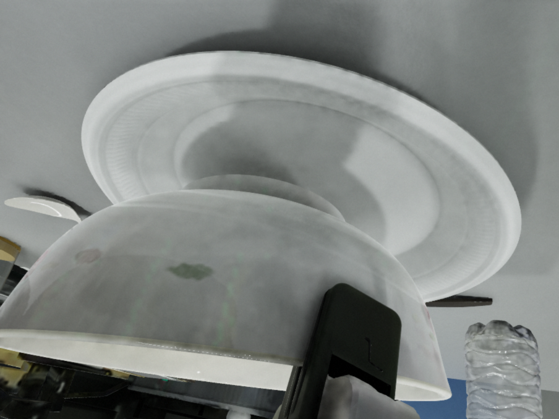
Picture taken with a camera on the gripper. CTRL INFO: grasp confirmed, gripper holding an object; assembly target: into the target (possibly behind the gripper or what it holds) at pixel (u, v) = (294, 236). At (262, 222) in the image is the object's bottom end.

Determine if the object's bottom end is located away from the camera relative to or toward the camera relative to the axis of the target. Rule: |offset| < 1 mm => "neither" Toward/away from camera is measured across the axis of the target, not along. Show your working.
Leading end at (262, 222), target at (294, 236)
Gap along the axis ≈ 5.5 mm
Pushed straight in, it lands at (265, 214)
Its miss has a component of 14.3 px toward the camera
Scale that way ≈ 0.86 px/mm
Offset = 14.3 / 0.86 = 16.6 mm
Final answer: toward
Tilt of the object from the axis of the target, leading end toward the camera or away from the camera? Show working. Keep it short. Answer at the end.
If it were straight, the object would be seen about 62° from end-on
It's seen about 64° from end-on
Its back end leans 64 - 62 = 2° away from the camera, so its leading end points toward the camera
Final answer: toward
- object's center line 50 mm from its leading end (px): (244, 318)
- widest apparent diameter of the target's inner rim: 408 px
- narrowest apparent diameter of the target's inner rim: 201 px
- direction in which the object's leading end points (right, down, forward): [0.10, -0.90, 0.42]
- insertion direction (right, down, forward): [0.19, -0.87, 0.46]
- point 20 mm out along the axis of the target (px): (286, 268)
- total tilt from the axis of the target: 6 degrees
